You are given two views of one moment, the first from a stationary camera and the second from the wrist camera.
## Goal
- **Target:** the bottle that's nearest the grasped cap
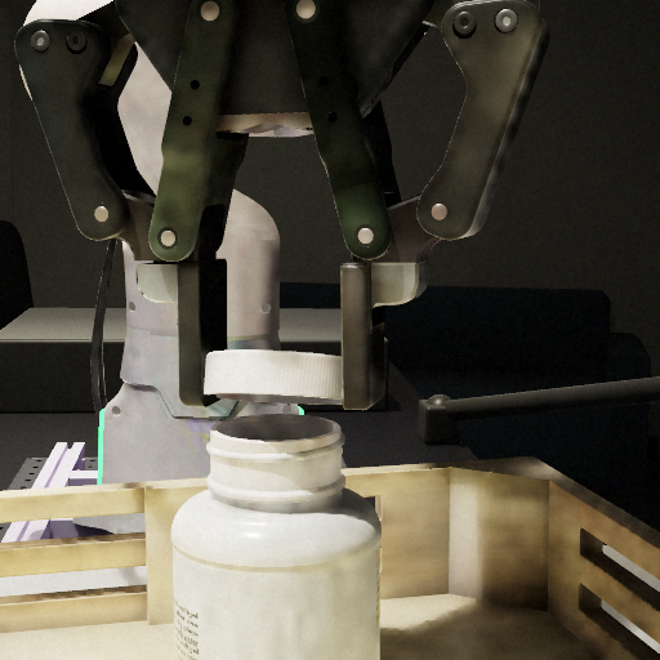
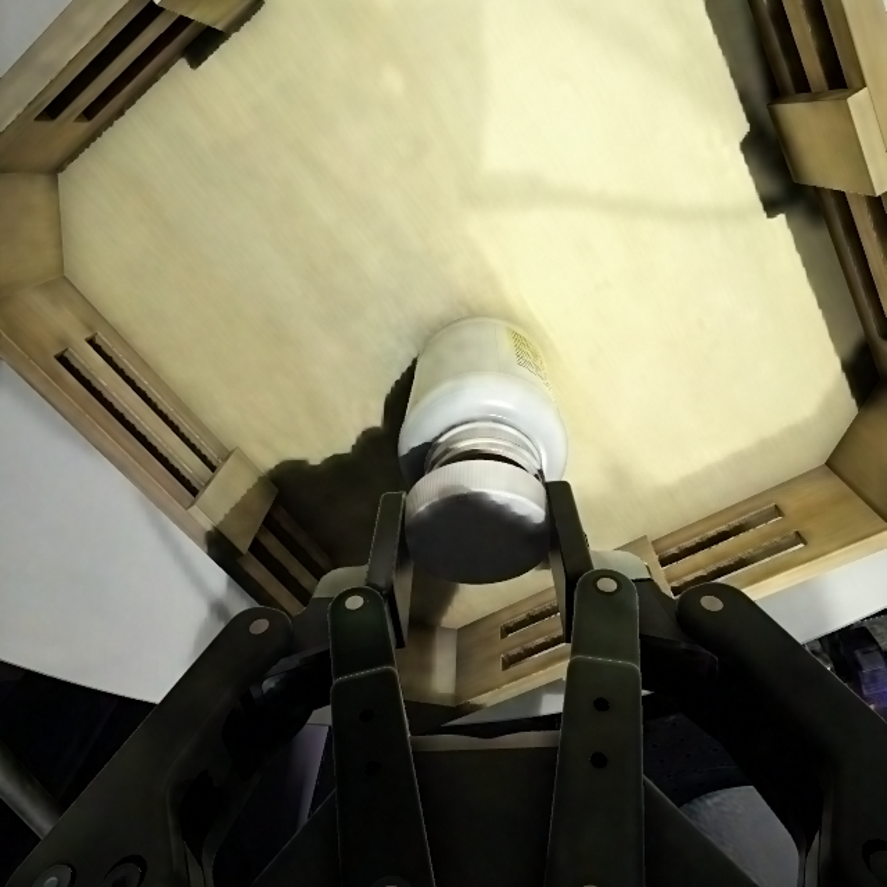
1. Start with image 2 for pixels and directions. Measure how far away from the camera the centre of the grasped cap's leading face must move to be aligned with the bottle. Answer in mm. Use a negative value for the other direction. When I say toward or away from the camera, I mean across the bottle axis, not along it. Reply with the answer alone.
1.9

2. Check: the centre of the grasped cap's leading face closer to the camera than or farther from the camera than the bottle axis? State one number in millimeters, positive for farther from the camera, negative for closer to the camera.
-1.9
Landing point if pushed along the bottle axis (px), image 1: (280, 428)
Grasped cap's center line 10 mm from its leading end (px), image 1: (282, 361)
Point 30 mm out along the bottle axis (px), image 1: (274, 316)
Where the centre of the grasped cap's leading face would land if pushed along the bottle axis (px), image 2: (476, 495)
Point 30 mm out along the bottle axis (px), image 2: (485, 568)
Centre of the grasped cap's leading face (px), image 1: (280, 399)

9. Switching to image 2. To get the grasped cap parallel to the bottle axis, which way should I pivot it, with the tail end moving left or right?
Left

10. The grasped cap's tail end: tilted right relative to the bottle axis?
Yes
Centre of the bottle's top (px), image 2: (483, 500)
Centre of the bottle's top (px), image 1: (275, 426)

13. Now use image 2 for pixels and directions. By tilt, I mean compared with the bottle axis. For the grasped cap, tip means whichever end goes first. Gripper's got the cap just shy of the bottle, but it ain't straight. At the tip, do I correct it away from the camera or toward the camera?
Away

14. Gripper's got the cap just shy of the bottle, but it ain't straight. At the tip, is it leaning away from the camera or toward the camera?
Toward
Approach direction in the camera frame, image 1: [0.00, 0.99, 0.14]
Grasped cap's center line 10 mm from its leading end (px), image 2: (478, 539)
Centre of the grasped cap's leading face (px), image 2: (477, 511)

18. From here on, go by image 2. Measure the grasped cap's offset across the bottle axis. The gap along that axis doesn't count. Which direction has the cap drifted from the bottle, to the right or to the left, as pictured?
It has drifted to the left.

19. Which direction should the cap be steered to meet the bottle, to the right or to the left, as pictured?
It should be steered to the right.
